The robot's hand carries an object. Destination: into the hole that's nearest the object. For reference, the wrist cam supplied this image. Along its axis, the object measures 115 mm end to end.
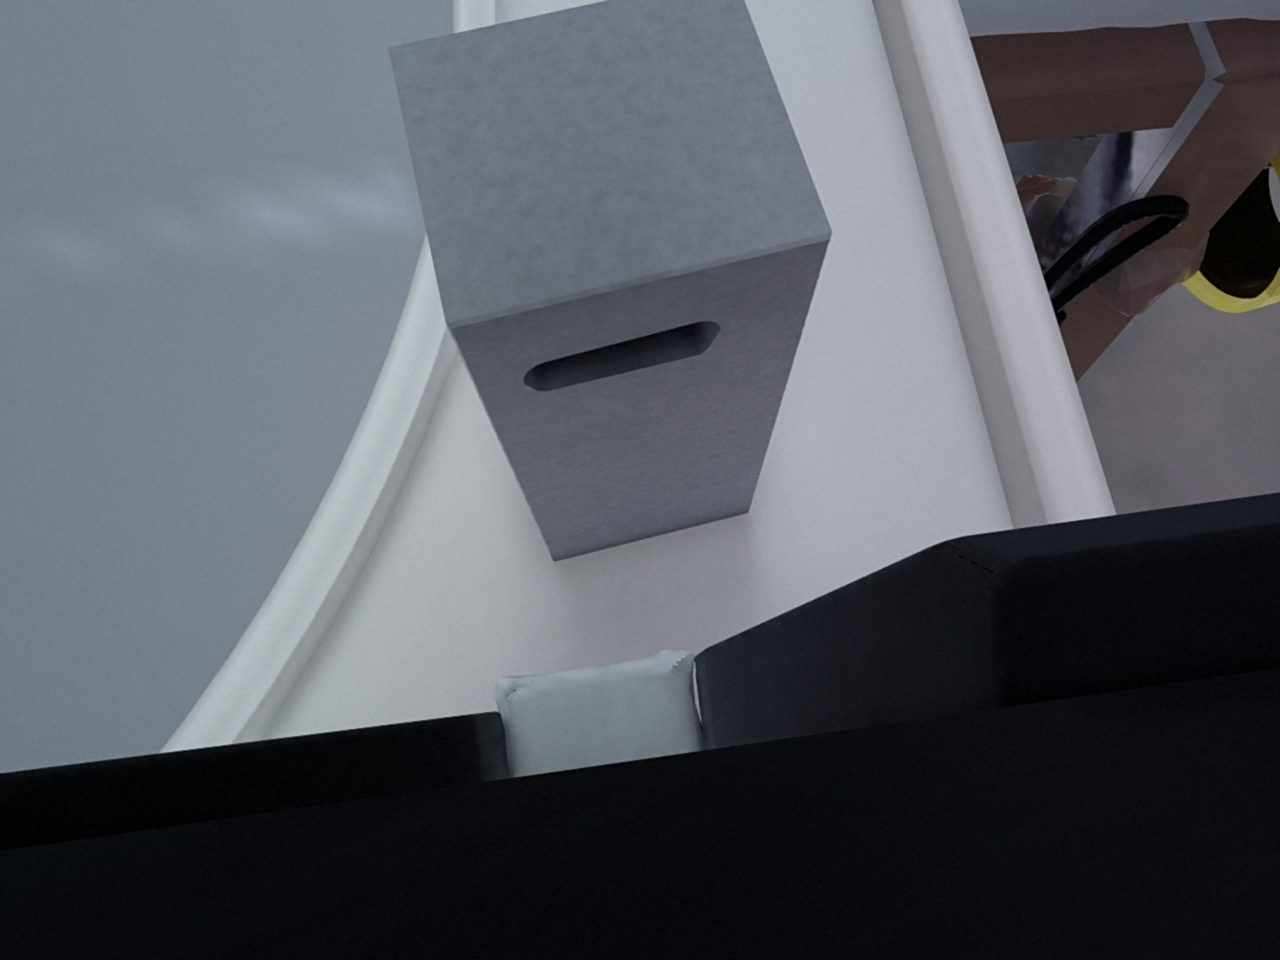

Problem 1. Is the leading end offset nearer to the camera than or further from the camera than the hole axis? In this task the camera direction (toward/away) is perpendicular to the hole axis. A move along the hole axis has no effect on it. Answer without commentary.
Further
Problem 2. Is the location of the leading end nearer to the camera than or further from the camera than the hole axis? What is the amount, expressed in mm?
2.4 mm further
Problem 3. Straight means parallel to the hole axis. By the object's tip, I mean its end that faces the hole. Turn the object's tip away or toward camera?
away
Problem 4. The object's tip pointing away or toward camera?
toward
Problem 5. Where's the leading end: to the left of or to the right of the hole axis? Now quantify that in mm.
11.9 mm left
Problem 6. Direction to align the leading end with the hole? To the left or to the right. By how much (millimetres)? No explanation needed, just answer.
11.9 mm right
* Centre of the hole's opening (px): (622, 357)
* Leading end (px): (592, 659)
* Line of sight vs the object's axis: 87°
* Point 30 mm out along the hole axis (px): (688, 596)
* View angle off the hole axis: 64°
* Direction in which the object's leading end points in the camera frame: [-0.14, -0.96, 0.23]
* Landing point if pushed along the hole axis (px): (528, 390)
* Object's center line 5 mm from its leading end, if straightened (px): (602, 704)
